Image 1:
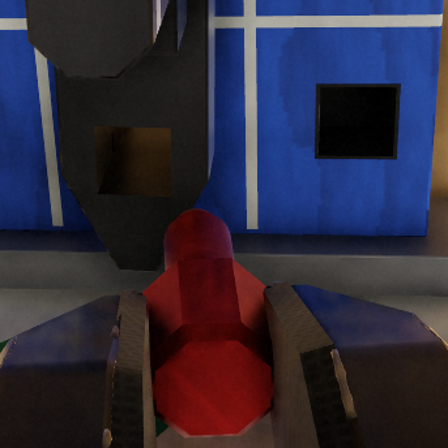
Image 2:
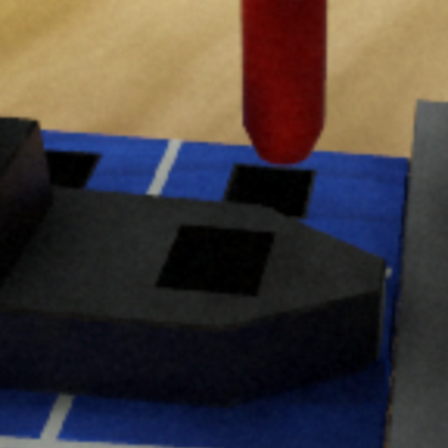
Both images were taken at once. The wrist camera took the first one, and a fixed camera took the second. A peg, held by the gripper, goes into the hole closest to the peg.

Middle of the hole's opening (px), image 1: x=133, y=161
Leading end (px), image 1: x=195, y=226
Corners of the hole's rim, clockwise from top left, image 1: x=93, y=125, x=171, y=128, x=172, y=197, x=97, y=194
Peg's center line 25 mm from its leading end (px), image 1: x=211, y=374
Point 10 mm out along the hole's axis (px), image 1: x=118, y=208
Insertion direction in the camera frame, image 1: [0.14, -0.51, 0.85]
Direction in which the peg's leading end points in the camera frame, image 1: [-0.01, -0.50, 0.87]
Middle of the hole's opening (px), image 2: x=217, y=259
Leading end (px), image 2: x=284, y=155
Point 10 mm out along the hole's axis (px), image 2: x=210, y=154
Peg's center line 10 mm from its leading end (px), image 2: x=284, y=38
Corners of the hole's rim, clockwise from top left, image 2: x=180, y=223, x=276, y=232, x=256, y=297, x=153, y=287
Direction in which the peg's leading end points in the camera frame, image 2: [-0.08, 0.89, 0.45]
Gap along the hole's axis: 5.6 mm
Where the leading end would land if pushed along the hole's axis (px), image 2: x=284, y=210
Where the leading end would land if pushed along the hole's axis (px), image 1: x=201, y=199

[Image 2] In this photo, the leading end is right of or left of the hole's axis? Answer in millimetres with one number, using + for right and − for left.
5.4

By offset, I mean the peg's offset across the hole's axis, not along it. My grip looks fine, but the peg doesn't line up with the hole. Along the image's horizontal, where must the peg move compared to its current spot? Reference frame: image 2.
To the left of it.

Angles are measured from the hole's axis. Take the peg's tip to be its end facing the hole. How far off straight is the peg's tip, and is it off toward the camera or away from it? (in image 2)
8°, toward the camera

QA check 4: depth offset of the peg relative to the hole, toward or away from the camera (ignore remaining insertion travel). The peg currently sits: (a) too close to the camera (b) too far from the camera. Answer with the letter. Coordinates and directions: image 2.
b

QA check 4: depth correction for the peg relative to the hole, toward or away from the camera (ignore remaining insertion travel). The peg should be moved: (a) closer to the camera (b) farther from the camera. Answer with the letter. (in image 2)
a

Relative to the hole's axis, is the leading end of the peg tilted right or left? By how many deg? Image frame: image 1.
Left, 8 deg
